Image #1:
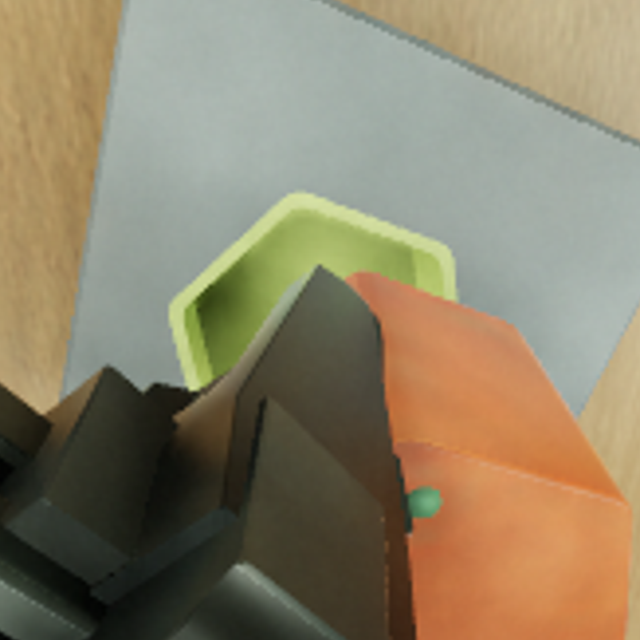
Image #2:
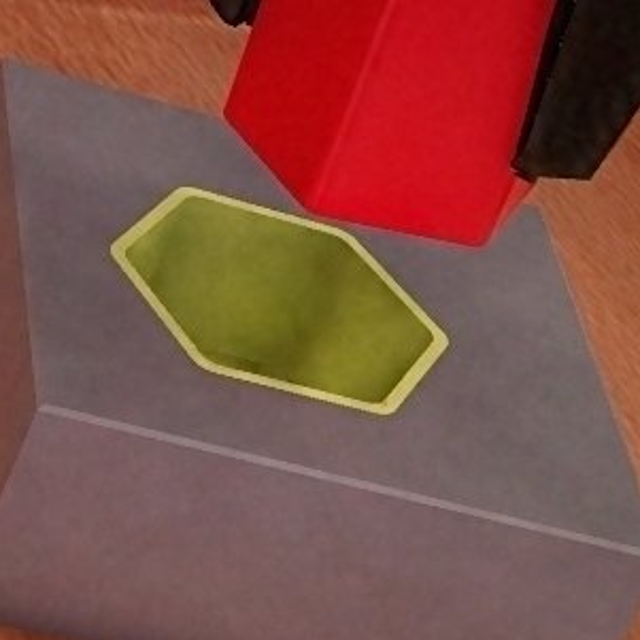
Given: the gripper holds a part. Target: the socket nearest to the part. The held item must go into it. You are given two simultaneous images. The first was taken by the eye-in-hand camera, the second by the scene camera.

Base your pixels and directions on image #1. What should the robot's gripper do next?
Swing the part's back end 4° to the right, pivoting on its leading end. Shift the part 4.5 mm to the left and 1.2 mm nearer to the camera. Then slide it straight in.
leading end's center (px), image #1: [380, 428]
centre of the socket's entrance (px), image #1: [323, 353]
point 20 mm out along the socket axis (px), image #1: [341, 415]
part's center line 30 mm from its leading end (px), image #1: [411, 574]
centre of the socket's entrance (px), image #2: [278, 296]
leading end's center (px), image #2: [376, 149]
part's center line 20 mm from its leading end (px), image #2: [427, 18]
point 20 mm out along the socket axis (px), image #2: [335, 174]
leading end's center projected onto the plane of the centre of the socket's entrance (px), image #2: [306, 297]
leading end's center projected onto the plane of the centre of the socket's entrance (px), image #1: [352, 351]
